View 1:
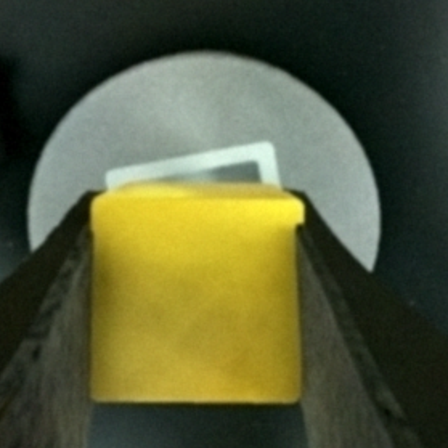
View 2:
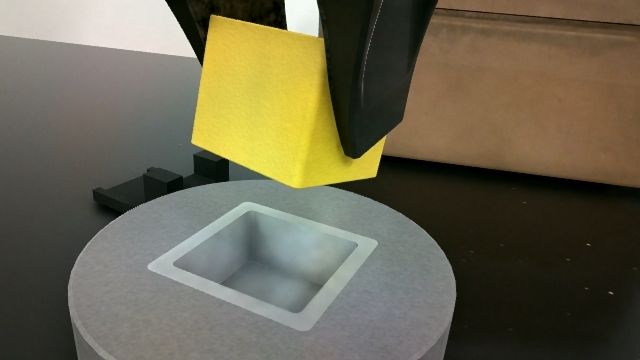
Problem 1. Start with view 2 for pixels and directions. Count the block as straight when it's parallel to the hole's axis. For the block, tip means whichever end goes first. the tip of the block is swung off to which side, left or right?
left

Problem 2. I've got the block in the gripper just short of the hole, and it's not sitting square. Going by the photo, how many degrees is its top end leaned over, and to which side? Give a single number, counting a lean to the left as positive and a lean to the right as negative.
-9.1°

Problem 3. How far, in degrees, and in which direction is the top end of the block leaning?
9.1° to the right

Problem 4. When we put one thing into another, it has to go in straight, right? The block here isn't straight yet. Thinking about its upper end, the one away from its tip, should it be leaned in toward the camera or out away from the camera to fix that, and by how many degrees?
In toward the camera, 8.5 degrees.

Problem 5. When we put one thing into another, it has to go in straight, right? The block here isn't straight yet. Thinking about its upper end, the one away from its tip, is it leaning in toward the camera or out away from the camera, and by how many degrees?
Out away from the camera, 8.5 degrees.

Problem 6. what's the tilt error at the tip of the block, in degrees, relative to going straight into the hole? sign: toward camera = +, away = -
+8.5°

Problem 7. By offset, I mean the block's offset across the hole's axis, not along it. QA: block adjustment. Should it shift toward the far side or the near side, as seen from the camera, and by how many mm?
Near side, 3.2 mm

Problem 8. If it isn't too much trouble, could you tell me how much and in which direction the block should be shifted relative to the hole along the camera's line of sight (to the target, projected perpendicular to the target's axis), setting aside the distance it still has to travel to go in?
3.2 mm toward the camera

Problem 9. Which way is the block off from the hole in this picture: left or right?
right

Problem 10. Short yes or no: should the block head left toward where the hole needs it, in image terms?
Yes

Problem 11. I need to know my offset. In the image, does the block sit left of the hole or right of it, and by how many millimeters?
Right of it, 3.3 mm
